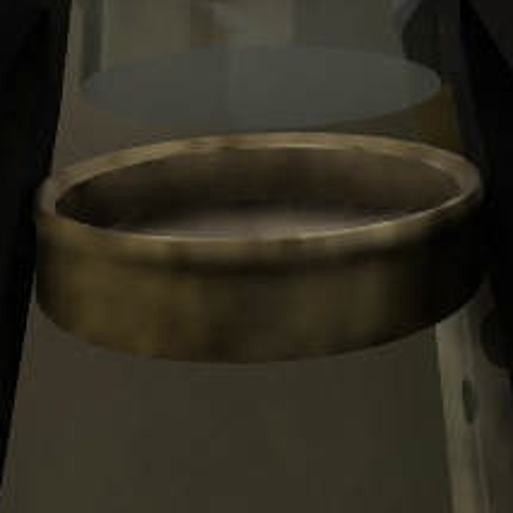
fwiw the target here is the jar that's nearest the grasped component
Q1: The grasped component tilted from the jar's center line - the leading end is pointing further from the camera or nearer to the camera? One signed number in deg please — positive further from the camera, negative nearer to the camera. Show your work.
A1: If it were straight, the grasped component would be seen about 82° from end-on
It's seen about 102° from end-on
Its rear end leans 102 - 82 = 20° further from the camera, so its leading end points nearer to the camera
So: -20

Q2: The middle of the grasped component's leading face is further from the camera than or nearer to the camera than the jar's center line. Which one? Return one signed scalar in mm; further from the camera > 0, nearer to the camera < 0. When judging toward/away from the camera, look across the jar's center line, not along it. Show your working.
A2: Leading end at [259, 173], jar at [261, 94]
Gap along the axis ≈ 8.3 mm
Pushed straight on, it lands at [258, 93]
Its miss has a component of 1.0 px nearer to the camera
Scale that way ≈ 1.97 px/mm
Offset = 1.0 / 1.97 = 0.5 mm
So: -0.5

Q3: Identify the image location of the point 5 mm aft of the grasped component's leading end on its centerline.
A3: [260, 224]

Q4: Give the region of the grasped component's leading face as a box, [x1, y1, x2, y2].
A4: [31, 131, 483, 240]

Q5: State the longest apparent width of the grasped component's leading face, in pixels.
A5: 452

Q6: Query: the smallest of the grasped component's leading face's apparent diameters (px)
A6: 107

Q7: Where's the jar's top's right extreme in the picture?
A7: [441, 91]

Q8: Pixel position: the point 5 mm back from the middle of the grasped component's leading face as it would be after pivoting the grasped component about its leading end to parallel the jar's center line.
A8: [259, 226]

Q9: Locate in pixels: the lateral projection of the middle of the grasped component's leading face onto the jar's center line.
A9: [261, 174]

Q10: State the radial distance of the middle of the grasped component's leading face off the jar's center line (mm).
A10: 0.6
